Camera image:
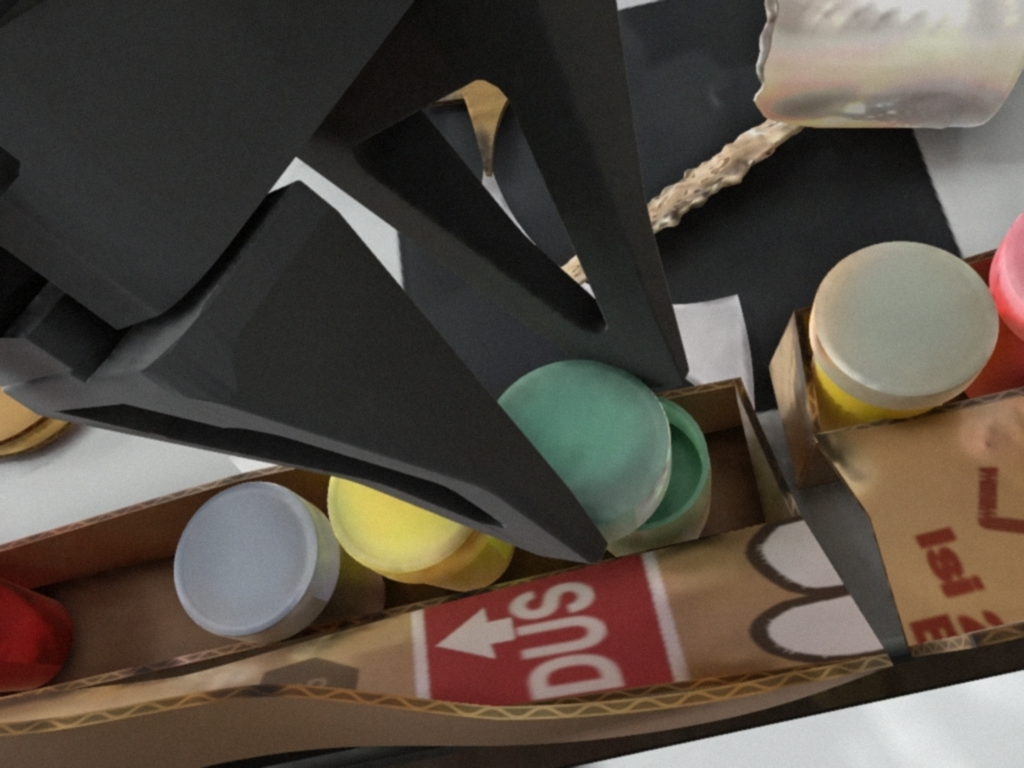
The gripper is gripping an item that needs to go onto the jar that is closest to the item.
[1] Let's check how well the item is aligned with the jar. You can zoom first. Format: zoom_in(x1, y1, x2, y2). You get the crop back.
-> zoom_in(410, 300, 780, 670)
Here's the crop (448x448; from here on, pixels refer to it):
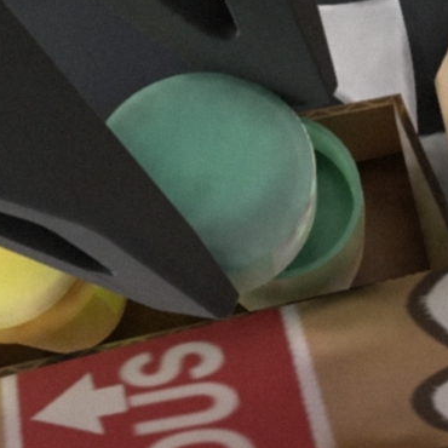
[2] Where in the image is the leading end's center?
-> [205, 196]
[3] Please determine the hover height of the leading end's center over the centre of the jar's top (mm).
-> 8.5 mm
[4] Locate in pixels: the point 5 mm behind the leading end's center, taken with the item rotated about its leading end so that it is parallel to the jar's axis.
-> [200, 186]
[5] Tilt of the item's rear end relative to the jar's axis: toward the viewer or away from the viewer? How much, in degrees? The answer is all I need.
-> Away, 8°
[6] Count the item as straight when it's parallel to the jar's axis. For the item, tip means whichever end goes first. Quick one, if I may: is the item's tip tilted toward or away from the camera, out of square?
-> Toward
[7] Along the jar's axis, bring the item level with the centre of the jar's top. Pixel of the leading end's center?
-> [212, 213]
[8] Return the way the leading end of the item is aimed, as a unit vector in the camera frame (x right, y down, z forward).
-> [0.16, 0.50, 0.85]
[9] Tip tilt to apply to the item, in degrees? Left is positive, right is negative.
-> -4°
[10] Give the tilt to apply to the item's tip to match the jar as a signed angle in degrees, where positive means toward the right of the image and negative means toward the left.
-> +4°
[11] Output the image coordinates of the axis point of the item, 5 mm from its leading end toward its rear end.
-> [201, 181]
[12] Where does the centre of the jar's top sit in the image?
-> [273, 193]
